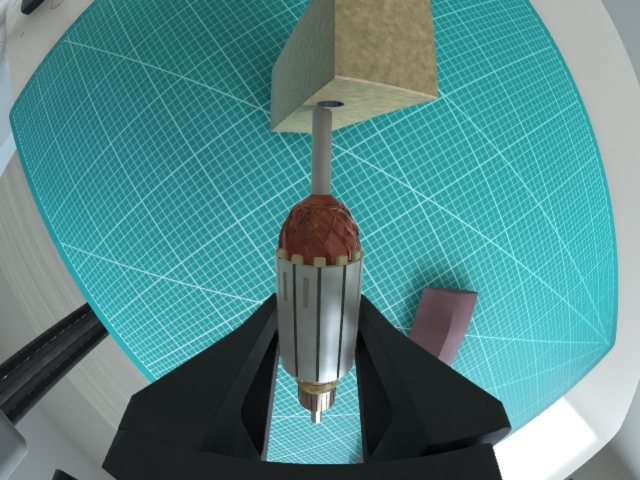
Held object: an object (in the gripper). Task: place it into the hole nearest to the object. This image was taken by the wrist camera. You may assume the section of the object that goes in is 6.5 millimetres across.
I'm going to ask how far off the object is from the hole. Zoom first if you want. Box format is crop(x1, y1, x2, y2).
crop(250, 80, 360, 190)
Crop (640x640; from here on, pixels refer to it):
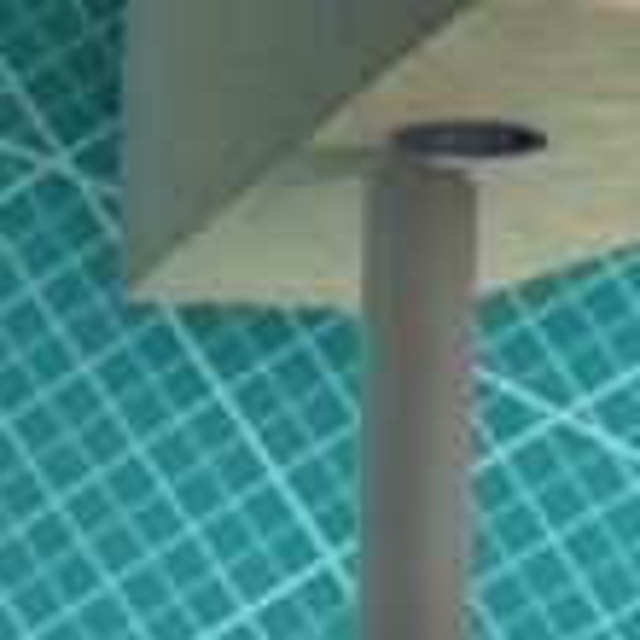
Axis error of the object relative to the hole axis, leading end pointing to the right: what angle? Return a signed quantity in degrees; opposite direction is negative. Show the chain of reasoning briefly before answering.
Leading end at (420, 171)
20 mm back along its center line: (414, 515)
If it were straight, that would be at (415, 515)
The difference has a component of 2.1 px to the left
At about 17.58 px/mm, that's 2.1 / 17.58 = 0.1 mm
Its tail end leans asin(0.1 / 20) = 0° that way
Final answer: 0
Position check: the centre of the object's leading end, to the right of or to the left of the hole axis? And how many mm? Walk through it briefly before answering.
Leading end at (420, 171), hole at (468, 140)
Gap along the axis ≈ 1.5 mm
Pushed straight in, it lands at (421, 147)
Its miss has a component of 46.9 px to the left
Scale that way ≈ 17.83 px/mm
Offset = 46.9 / 17.83 = 2.6 mm
Final answer: left, 2.6 mm
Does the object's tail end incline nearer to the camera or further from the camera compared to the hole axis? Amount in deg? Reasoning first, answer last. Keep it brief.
If it were straight, the object would be seen about 77° from end-on
It's seen about 80° from end-on
Its tail end leans 80 - 77 = 3° further from the camera, so its leading end points nearer to the camera
Final answer: further, 3°
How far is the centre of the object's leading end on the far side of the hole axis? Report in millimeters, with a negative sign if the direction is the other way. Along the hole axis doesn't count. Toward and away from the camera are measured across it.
+2.0
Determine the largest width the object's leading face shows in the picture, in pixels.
116 px
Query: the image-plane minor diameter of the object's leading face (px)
20 px
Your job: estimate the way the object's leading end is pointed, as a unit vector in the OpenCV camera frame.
[0.02, -0.96, -0.28]
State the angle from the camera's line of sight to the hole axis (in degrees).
76°
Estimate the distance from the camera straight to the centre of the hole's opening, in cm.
9.5 cm
